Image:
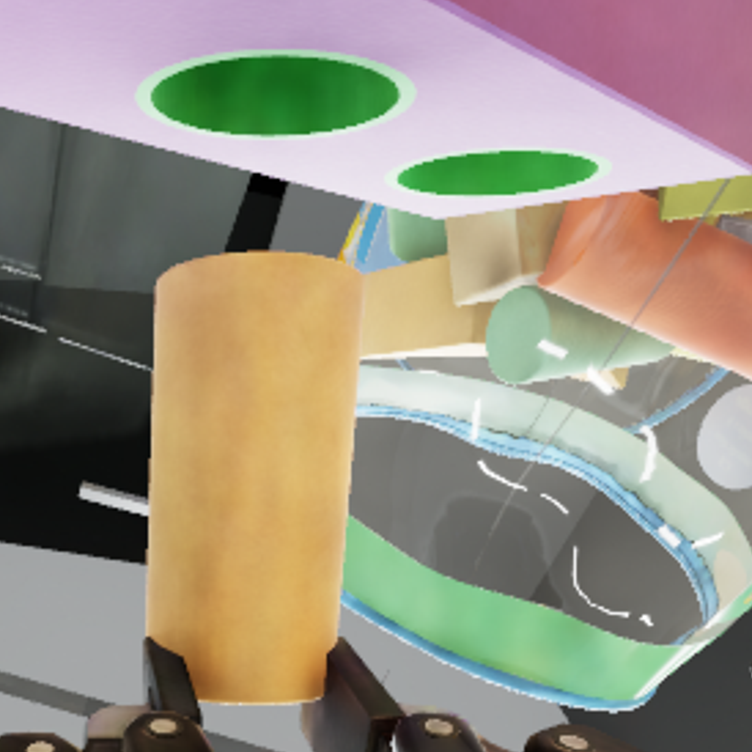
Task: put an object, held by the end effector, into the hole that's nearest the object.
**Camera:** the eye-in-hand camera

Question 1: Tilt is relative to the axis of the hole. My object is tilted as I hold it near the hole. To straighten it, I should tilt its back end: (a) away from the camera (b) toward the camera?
a
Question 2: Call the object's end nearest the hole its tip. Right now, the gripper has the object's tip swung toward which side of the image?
Left
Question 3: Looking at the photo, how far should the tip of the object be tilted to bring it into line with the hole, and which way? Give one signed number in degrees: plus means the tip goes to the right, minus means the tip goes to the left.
2°
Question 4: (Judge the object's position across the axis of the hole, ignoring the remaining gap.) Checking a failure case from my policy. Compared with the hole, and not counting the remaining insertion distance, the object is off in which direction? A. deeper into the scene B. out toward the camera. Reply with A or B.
A
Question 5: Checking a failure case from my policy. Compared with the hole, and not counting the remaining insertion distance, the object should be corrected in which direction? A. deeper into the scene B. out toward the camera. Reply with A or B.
B
